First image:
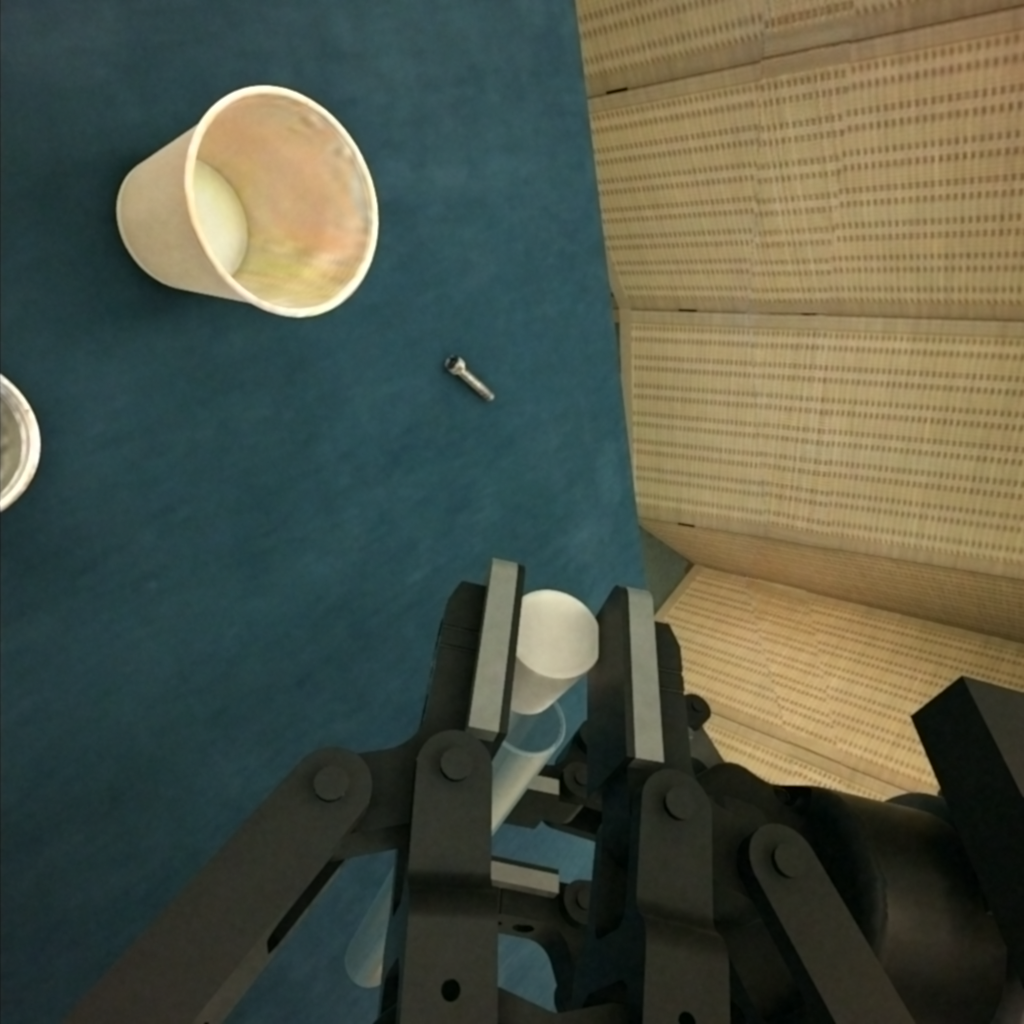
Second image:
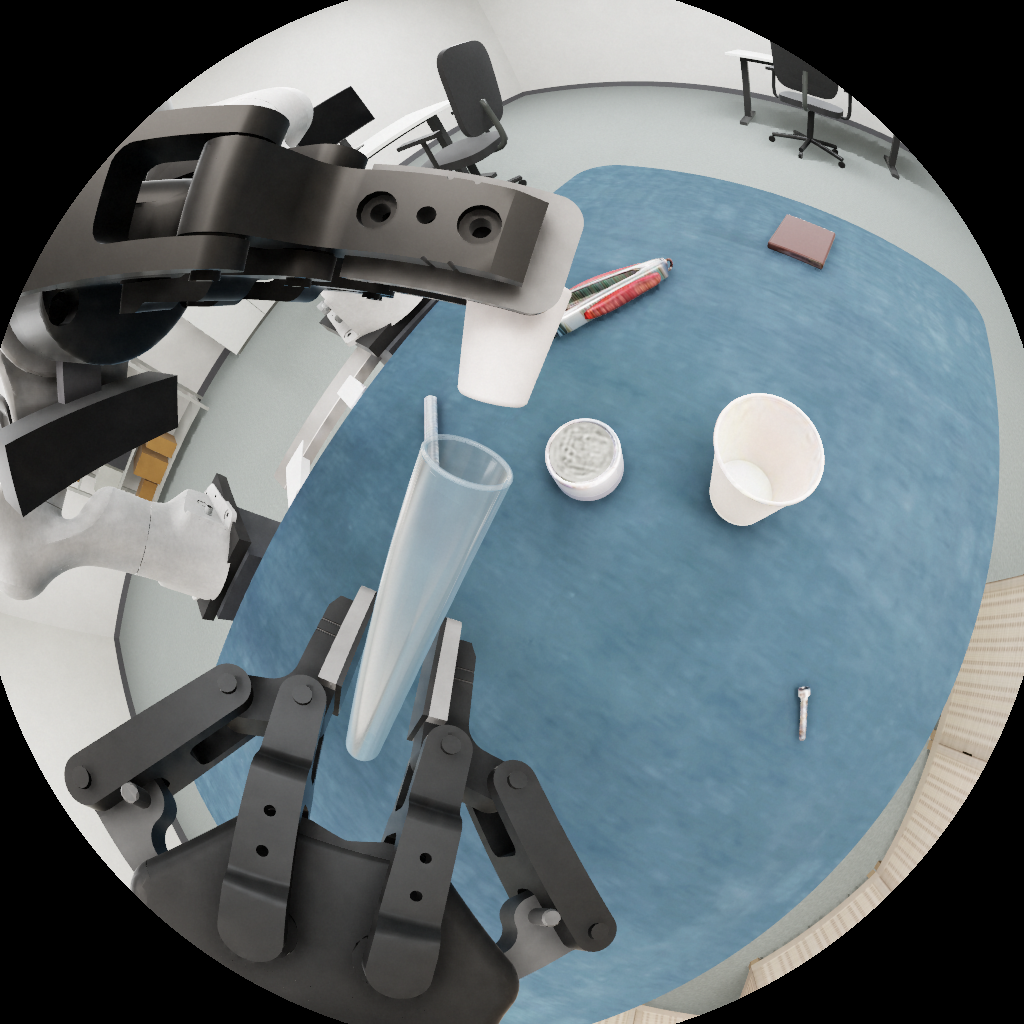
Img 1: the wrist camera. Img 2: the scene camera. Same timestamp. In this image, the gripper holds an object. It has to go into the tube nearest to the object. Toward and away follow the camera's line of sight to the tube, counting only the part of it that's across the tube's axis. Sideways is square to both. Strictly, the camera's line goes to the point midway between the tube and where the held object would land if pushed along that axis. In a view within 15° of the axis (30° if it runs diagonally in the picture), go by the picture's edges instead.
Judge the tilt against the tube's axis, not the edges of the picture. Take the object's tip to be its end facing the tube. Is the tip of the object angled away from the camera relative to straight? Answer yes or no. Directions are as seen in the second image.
no

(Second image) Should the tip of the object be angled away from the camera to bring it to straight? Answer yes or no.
yes

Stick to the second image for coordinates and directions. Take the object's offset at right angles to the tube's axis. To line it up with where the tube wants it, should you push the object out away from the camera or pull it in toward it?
Pull in

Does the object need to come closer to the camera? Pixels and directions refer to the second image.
Yes.

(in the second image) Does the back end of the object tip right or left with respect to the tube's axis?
Left

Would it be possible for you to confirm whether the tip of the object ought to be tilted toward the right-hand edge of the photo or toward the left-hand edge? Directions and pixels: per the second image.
It ought to be tilted toward the left-hand edge.
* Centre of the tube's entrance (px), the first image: (526, 716)
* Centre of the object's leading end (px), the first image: (524, 684)
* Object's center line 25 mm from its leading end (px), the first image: (553, 634)
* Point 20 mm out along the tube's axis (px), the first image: (555, 670)
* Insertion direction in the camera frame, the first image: [-0.33, 0.70, 0.63]
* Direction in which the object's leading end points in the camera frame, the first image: [-0.23, 0.60, 0.77]
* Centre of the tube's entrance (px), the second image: (468, 458)
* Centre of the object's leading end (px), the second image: (491, 397)
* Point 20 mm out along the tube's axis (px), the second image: (506, 373)
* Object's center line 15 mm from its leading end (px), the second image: (508, 329)
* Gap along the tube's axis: 12.9 mm
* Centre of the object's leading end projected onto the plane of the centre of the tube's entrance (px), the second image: (470, 448)
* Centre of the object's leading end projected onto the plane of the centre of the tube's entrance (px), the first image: (506, 713)

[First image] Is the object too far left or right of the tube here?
left

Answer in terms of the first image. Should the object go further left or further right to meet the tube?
right

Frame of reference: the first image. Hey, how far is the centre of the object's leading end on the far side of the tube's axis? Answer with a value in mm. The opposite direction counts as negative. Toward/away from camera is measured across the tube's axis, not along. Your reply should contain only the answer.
-2.6

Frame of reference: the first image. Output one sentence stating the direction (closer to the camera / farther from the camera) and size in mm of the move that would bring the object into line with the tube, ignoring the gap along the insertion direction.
Move it 2.6 mm farther from the camera.
